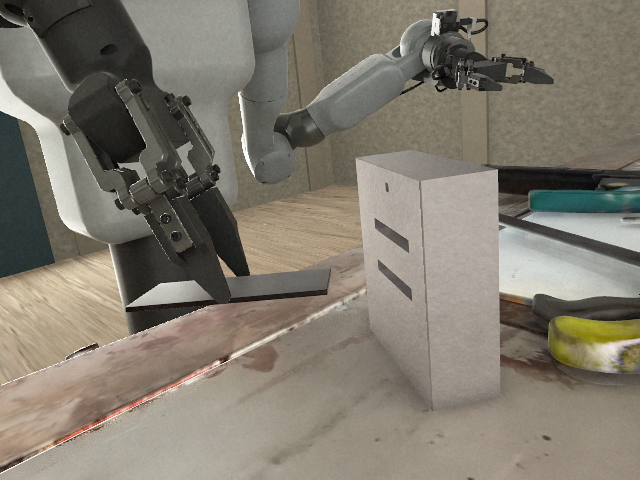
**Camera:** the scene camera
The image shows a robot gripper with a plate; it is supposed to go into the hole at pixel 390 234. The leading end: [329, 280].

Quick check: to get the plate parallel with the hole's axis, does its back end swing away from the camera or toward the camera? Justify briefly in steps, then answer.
If it were straight, the plate would be seen about 79° from end-on
It's seen about 94° from end-on
Its back end leans 94 - 79 = 15° away from the camera, so its leading end points toward the camera
Answer: toward
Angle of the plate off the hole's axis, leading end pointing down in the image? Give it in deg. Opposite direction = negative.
+5
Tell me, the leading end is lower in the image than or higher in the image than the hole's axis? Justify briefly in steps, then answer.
Leading end at [329, 280], hole at [390, 234]
Gap along the axis ≈ 36.8 mm
Pushed straight in, it lands at [390, 269]
Its miss has a component of 34.9 px down in the image
Scale that way ≈ 1.74 px/mm
Offset = 34.9 / 1.74 = 20.1 mm
Answer: lower
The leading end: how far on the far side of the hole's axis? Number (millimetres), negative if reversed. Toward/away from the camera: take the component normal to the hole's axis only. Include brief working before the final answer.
Leading end at [329, 280], hole at [390, 234]
Gap along the axis ≈ 36.8 mm
Pushed straight in, it lands at [390, 269]
Its miss has a component of 6.3 px away from the camera
Scale that way ≈ 0.53 px/mm
Offset = 6.3 / 0.53 = 11.9 mm
Answer: +11.9
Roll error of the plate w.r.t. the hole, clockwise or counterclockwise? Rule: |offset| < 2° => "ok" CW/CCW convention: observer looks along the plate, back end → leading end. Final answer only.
counterclockwise
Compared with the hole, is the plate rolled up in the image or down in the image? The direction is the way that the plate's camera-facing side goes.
up
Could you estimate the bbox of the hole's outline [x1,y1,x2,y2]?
[374, 217, 409, 253]
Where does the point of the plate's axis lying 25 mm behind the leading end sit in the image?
[286, 284]
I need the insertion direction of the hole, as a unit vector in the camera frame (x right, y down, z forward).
[0.97, -0.16, 0.18]
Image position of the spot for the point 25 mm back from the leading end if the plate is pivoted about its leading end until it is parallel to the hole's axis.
[286, 288]
